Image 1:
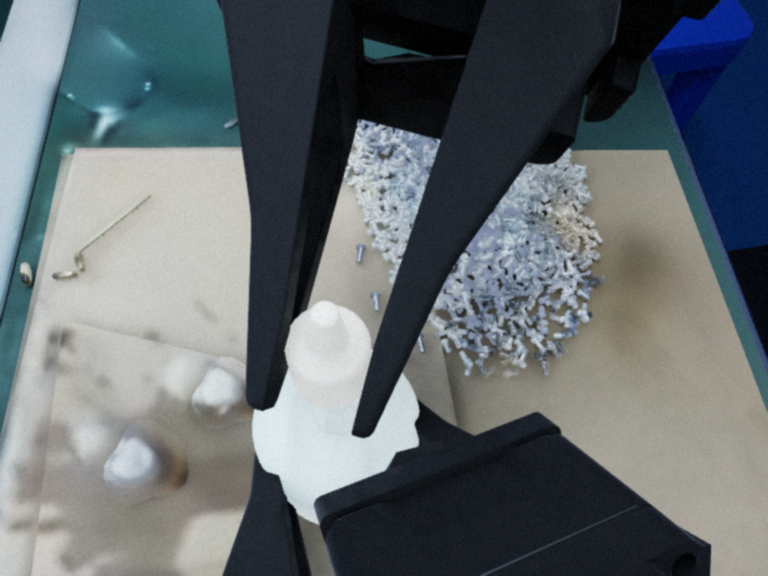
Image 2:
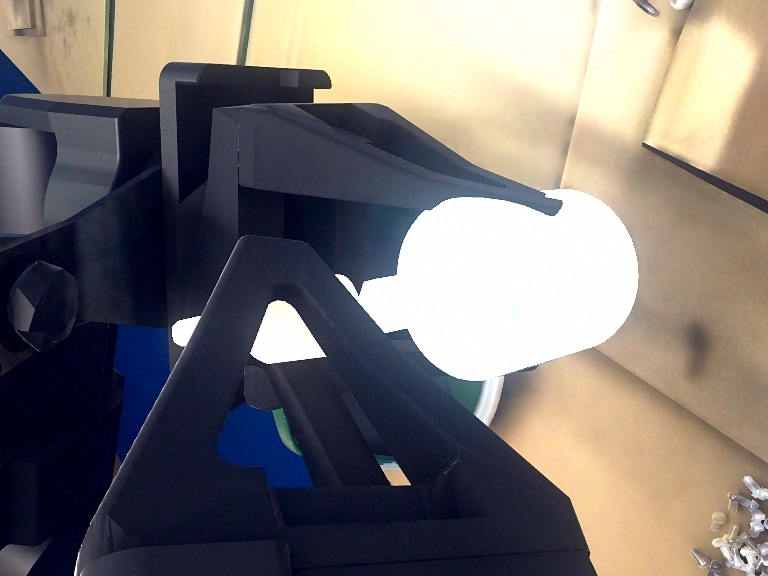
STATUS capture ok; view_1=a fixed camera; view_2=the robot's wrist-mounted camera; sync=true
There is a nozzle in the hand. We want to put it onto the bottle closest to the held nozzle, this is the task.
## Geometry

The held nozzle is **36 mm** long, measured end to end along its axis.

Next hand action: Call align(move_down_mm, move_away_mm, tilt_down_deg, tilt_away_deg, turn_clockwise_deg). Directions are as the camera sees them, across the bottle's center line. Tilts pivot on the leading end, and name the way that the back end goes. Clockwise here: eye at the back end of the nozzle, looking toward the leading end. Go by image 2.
align(-0.2, 2.4, 4, -4, 0)
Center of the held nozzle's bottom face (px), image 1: (330, 369)
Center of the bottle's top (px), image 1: (337, 392)
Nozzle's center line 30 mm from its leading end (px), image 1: (329, 328)
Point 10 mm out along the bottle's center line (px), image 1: (337, 379)
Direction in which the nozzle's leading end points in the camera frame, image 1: [-0.08, 0.36, 0.93]
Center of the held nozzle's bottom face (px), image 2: (341, 314)
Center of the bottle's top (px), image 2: (375, 307)
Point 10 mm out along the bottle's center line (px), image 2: (338, 314)
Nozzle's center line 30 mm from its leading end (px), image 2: (205, 330)
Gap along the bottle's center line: 10.7 mm
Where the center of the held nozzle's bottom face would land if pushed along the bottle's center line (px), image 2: (381, 306)
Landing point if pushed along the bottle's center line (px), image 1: (331, 384)
